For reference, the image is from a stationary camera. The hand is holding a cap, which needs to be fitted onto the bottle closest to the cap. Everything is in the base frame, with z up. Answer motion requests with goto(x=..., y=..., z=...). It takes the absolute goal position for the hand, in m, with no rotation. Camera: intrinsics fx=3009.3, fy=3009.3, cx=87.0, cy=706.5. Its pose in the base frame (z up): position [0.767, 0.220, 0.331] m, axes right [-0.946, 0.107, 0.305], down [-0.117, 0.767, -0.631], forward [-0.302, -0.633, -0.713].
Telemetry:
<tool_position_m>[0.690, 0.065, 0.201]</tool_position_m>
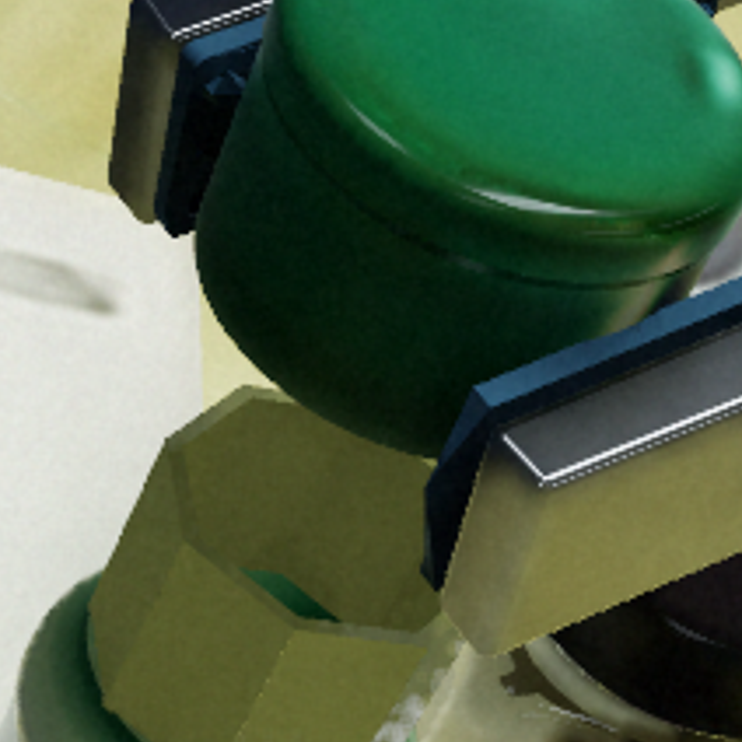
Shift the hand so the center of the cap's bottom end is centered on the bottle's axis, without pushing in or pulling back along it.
goto(x=0.687, y=0.063, z=0.201)
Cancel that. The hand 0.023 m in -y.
goto(x=0.690, y=0.042, z=0.201)
